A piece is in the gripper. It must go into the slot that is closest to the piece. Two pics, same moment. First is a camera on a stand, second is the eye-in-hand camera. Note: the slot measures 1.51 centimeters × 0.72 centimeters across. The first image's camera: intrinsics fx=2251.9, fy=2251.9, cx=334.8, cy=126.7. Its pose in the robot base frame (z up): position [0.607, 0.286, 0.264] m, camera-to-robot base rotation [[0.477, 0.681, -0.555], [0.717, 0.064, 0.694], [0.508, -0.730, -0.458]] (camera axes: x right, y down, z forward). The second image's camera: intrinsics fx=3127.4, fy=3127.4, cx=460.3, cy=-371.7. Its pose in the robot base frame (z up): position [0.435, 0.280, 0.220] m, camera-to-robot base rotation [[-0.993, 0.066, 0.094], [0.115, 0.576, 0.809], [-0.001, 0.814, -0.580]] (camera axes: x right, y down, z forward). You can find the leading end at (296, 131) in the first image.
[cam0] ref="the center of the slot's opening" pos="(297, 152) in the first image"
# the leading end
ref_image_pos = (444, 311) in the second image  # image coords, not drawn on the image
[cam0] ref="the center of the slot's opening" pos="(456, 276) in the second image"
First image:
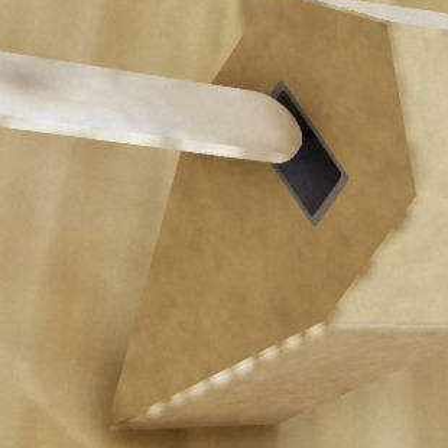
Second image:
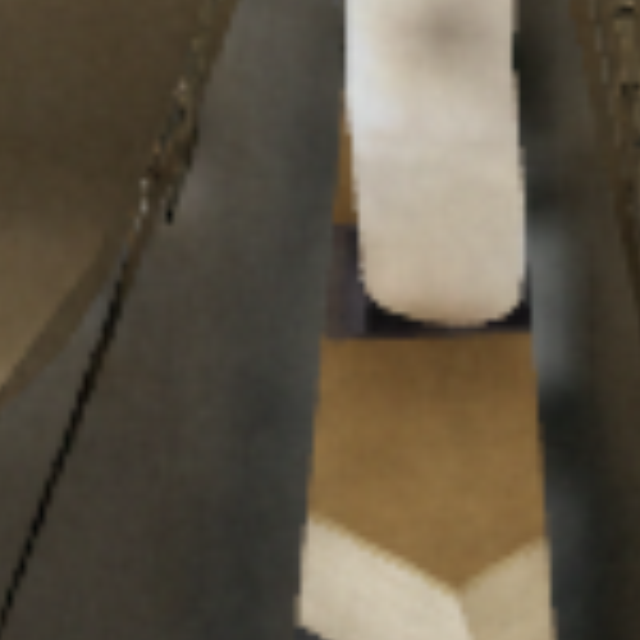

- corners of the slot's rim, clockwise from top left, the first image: (283, 88), (342, 175), (312, 218), (254, 131)
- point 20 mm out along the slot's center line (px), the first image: (168, 142)
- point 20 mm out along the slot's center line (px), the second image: (418, 140)
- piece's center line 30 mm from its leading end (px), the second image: (435, 84)
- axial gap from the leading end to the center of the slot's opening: 3 mm
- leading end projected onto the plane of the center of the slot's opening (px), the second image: (449, 330)
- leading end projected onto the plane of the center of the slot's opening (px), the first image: (314, 132)

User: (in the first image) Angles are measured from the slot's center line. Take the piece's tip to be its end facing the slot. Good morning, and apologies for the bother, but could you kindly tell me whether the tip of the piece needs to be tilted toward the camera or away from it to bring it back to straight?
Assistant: Away

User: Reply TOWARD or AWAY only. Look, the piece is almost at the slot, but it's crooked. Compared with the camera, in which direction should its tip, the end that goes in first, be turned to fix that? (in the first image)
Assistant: AWAY

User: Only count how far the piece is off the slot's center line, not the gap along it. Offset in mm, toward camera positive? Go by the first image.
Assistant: 3 mm

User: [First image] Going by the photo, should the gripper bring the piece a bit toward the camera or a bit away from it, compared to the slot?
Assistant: A bit away from the camera, 3 mm.

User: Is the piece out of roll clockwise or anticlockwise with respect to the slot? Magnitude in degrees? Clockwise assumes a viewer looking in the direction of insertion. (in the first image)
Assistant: clockwise, 5.8°

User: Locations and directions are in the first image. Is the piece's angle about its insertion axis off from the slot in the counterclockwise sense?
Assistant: No.

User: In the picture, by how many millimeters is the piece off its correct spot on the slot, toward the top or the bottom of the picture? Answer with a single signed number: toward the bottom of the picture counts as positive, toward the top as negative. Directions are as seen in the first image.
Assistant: -3 mm

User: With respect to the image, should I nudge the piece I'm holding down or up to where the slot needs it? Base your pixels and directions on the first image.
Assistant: down

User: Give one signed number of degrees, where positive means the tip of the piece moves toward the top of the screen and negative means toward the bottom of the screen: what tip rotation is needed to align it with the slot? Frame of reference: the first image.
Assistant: 2.7
